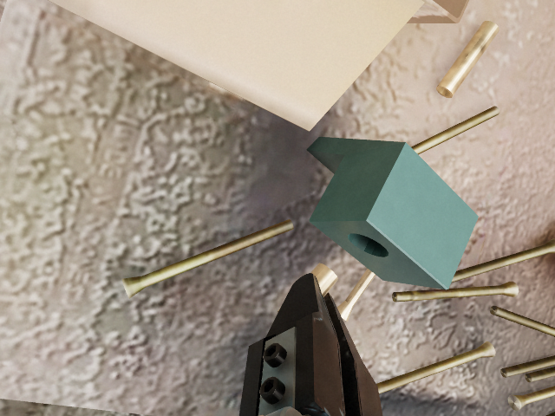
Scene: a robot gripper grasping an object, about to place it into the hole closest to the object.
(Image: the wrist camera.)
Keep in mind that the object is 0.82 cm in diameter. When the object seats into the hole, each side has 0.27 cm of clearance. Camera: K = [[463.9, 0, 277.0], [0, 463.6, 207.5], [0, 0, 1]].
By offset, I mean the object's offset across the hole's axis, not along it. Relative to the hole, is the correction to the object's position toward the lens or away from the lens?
Toward the lens
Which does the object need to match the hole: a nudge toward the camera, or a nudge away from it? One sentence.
It needs a nudge toward the camera.
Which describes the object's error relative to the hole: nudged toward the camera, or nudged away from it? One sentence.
It's nudged away from the camera.
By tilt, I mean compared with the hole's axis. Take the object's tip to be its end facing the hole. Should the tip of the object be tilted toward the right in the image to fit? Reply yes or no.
no
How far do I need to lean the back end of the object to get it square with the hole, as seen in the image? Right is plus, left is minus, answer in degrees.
12°
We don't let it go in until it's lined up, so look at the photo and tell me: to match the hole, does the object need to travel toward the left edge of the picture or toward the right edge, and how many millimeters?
Toward the right edge, 7 mm
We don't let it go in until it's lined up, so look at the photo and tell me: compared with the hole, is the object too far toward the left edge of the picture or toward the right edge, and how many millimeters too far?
Toward the left edge, 7 mm
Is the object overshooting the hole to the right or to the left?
left
